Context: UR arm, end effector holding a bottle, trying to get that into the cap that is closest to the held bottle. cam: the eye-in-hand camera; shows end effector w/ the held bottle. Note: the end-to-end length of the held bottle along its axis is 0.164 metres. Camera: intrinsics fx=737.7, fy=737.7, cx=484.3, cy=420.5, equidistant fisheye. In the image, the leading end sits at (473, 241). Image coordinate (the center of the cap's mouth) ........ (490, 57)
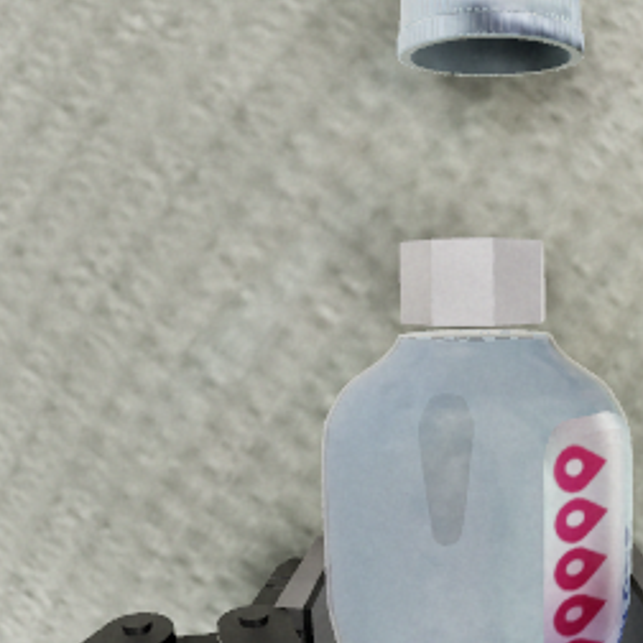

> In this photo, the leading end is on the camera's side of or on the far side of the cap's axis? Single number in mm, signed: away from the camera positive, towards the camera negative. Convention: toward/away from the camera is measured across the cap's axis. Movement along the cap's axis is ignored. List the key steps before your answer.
Leading end at (473, 241), cap at (490, 57)
Gap along the axis ≈ 31.3 mm
Pushed straight in, it lands at (473, 62)
Its miss has a component of 5.1 px away from the camera
Scale that way ≈ 1.3 px/mm
Offset = 5.1 / 1.3 = 3.9 mm
Answer: 3.9

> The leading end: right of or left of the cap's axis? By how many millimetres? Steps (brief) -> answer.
Leading end at (473, 241), cap at (490, 57)
Gap along the axis ≈ 31.3 mm
Pushed straight in, it lands at (473, 62)
Its miss has a component of 17.6 px left
Scale that way ≈ 5.99 px/mm
Offset = 17.6 / 5.99 = 2.9 mm
Answer: left, 2.9 mm

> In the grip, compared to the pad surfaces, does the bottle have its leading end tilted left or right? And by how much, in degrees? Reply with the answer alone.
left, 1 degree

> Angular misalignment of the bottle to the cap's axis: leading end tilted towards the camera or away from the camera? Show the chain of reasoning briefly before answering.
If it were straight, the bottle would be seen about 91° from end-on
It's seen about 88° from end-on
Its tail end leans 91 - 88 = 3° towards the camera, so its leading end points away from the camera
Answer: away

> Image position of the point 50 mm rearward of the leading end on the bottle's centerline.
(474, 521)

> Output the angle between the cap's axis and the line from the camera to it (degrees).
77 degrees

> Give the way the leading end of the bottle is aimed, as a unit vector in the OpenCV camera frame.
[0.00, -0.98, -0.20]

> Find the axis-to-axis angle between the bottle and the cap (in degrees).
3 degrees
